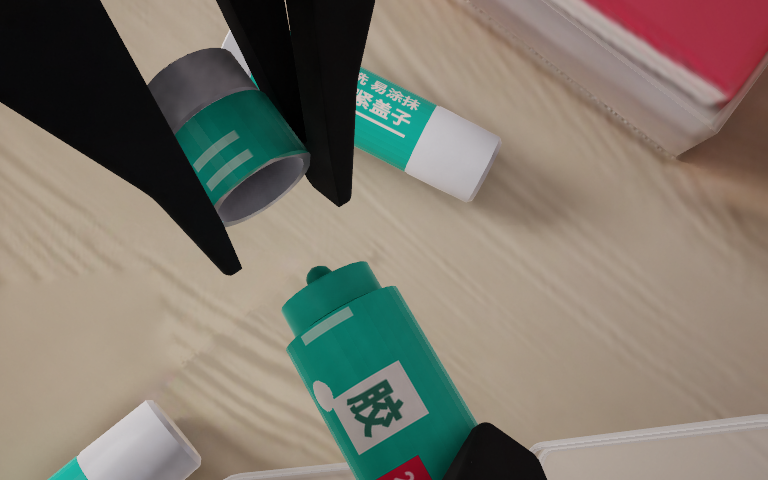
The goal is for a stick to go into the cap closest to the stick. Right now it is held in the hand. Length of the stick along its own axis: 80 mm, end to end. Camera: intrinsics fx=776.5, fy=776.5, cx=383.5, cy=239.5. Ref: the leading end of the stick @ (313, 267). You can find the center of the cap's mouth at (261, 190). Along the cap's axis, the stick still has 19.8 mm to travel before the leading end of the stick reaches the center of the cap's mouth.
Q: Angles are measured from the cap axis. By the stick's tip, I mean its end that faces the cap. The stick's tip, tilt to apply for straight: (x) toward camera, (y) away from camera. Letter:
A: x
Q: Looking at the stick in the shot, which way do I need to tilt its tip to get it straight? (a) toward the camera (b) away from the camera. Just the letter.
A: a
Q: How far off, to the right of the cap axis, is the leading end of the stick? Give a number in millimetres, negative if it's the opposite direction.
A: -0.6
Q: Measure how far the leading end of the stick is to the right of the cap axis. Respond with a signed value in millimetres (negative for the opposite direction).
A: -0.6
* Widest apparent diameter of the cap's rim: 102 px
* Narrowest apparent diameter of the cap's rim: 33 px
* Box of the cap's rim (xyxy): [217, 157, 303, 221]
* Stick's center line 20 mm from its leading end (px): (362, 353)
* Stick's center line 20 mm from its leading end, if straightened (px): (371, 348)
